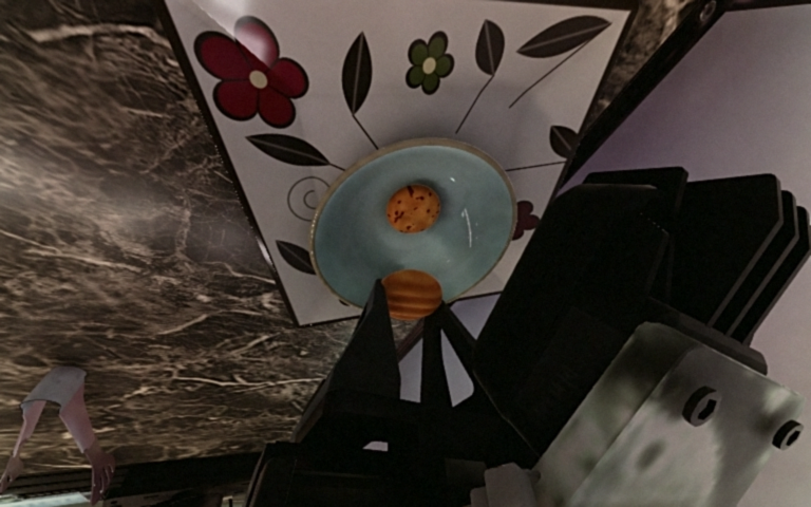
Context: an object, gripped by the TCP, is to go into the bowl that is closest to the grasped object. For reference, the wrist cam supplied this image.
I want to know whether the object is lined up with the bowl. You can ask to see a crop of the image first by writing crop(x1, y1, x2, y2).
crop(170, 70, 560, 460)
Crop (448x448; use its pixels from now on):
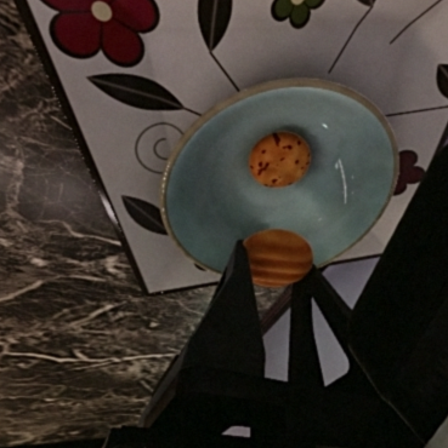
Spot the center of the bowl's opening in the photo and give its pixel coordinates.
(286, 205)
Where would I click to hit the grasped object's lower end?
(274, 255)
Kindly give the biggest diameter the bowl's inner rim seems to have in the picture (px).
233 px
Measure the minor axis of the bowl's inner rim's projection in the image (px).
179 px
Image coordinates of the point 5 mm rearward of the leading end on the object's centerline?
(275, 262)
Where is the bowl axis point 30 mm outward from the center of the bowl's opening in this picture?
(304, 246)
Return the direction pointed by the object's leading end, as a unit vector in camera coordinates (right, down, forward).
[-0.03, -0.62, 0.78]
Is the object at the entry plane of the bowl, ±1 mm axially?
no
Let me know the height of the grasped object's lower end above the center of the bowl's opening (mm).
13.1 mm
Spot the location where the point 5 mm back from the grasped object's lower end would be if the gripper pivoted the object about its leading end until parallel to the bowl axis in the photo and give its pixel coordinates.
(277, 262)
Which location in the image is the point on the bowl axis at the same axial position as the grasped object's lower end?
(293, 222)
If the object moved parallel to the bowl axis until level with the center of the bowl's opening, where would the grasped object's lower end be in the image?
(269, 238)
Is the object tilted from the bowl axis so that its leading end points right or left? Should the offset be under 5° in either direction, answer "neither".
right
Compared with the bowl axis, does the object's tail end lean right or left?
left
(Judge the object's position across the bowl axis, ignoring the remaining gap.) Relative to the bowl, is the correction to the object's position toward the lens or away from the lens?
Toward the lens
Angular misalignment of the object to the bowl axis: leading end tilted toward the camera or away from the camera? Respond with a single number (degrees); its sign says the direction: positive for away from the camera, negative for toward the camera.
4
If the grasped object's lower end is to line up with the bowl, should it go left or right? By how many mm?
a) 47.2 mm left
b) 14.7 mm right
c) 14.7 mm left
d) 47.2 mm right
b
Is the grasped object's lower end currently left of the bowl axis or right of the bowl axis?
left
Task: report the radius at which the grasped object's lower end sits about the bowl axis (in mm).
23.5 mm
